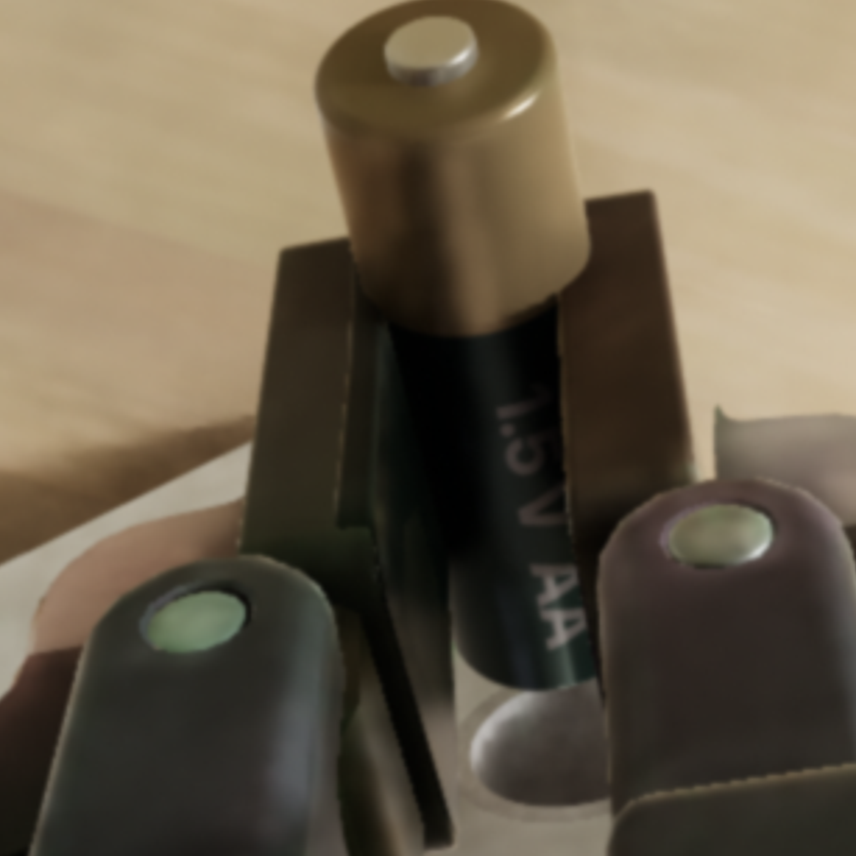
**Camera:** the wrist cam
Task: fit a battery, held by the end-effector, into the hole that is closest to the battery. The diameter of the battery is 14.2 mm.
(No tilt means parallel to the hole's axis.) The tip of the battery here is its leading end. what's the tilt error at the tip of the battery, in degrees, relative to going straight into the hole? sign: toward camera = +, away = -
-17°
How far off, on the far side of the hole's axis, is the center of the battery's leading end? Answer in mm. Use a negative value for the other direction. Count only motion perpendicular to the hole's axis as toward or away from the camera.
0
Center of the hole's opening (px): (578, 737)
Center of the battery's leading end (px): (551, 621)
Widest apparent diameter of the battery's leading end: 201 px
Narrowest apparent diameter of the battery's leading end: 152 px
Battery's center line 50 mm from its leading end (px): (430, 45)
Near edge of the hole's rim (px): (591, 802)
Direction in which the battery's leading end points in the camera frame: [0.12, 0.75, 0.65]
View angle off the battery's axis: 41°
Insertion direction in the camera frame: [0.17, 0.90, 0.40]
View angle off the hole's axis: 55°
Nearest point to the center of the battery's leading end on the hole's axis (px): (554, 622)
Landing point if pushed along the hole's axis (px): (575, 736)
